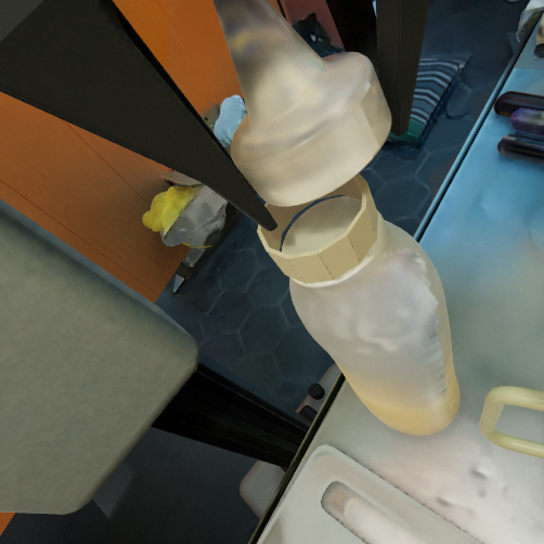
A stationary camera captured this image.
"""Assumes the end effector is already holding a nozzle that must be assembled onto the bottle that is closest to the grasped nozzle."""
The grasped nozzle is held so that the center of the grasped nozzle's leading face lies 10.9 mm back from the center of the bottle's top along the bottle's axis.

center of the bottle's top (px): (309, 208)
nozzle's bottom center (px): (322, 156)
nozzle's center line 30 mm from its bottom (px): (271, 48)
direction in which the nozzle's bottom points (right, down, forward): [0.47, 0.52, 0.71]
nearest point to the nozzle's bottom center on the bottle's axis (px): (295, 183)
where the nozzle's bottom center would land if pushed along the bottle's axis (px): (334, 184)
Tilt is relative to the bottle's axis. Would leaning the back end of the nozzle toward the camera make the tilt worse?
No
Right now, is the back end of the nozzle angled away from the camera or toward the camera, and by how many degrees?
Away from the camera, 10 degrees
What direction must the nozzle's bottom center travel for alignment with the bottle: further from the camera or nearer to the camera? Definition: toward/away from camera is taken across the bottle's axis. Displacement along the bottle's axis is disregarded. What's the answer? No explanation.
nearer
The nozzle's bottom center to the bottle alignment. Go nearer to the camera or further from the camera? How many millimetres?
nearer, 4 mm
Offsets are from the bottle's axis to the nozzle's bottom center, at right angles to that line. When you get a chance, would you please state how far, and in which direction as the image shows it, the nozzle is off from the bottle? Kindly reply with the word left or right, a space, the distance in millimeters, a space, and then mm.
right 10 mm
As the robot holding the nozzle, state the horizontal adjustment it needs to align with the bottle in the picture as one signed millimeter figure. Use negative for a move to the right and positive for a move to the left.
+10 mm
